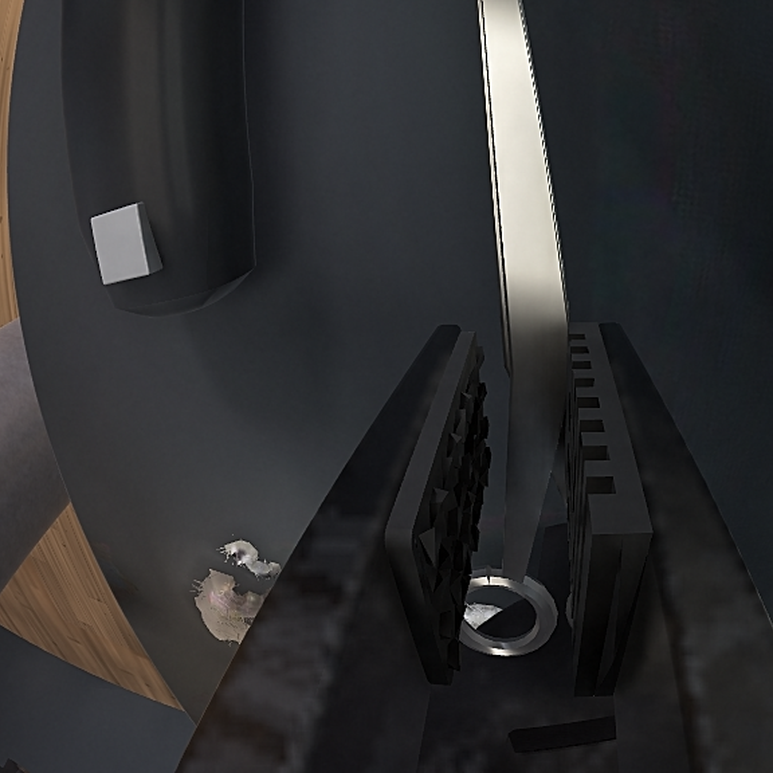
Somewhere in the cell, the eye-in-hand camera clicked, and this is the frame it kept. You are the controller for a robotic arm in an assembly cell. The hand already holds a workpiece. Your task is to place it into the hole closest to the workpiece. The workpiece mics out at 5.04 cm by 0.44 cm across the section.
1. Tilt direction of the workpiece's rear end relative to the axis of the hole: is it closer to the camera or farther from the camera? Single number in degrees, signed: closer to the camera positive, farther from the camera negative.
-1
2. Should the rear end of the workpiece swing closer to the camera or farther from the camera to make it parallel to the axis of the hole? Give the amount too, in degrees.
1 degree closer
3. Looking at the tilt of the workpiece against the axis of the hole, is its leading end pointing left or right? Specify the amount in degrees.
0 degrees
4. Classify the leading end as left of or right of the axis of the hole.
left
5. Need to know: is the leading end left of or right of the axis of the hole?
left
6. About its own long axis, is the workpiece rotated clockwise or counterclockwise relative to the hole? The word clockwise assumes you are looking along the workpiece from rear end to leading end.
clockwise
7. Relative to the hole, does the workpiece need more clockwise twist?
No.
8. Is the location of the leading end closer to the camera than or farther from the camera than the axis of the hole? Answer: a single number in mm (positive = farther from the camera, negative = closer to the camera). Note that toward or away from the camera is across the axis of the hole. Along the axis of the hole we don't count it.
14.8
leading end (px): [565, 650]
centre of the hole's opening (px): [620, 726]
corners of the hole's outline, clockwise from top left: [504, 730], [723, 689], [732, 711], [506, 754]
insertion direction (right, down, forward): [0.11, 0.88, 0.46]
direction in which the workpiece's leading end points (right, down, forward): [0.12, 0.89, 0.45]
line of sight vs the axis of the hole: 23 degrees
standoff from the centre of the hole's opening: 11.7 mm
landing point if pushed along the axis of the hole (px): [567, 674]
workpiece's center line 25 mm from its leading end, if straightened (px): [559, 584]
